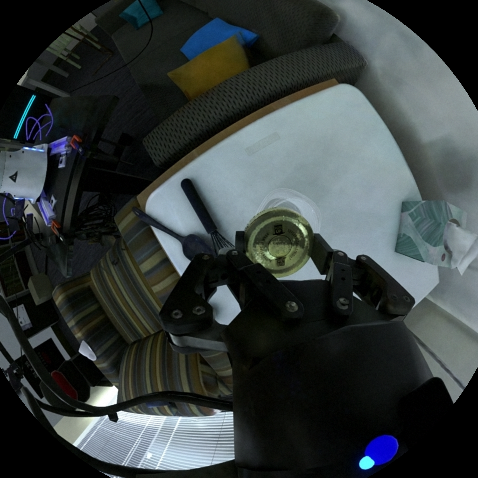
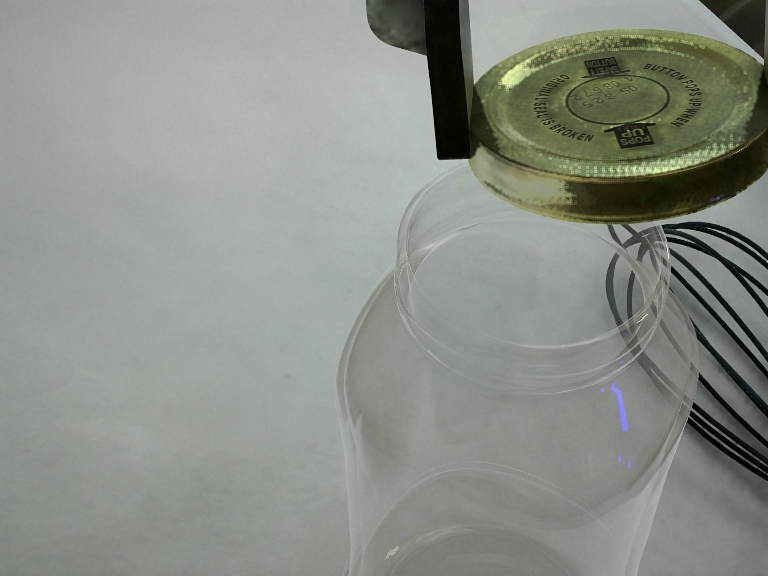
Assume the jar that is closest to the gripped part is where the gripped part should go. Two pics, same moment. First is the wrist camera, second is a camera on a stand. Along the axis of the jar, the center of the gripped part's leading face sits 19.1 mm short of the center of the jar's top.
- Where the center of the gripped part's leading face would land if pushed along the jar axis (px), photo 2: (609, 203)
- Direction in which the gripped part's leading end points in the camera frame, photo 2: [0.12, 0.81, 0.57]
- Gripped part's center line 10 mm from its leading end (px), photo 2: (619, 99)
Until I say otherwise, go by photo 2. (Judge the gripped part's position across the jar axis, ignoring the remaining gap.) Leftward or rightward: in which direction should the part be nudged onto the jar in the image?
Leftward
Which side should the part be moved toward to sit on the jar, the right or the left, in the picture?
left
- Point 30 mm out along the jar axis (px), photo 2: (546, 142)
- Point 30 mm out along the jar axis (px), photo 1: (298, 229)
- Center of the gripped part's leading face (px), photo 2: (620, 141)
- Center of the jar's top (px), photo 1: (292, 226)
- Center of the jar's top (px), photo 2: (533, 242)
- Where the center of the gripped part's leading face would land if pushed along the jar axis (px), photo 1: (275, 238)
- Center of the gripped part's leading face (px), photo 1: (277, 242)
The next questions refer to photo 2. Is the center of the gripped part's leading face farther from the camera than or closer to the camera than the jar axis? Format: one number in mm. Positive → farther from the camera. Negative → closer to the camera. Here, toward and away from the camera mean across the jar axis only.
15.2
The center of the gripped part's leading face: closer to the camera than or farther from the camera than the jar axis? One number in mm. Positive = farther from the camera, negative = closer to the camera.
15.2
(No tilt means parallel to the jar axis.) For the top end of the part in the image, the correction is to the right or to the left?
right
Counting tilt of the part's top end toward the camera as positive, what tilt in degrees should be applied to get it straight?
12°
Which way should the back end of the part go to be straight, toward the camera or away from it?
Toward the camera, by 12°.
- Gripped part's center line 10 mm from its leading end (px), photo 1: (279, 246)
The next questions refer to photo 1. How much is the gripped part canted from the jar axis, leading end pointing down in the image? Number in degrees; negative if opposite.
-13
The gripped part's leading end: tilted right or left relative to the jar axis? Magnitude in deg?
8 deg left
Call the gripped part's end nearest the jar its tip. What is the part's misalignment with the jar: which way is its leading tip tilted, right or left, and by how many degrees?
Left, 8 degrees
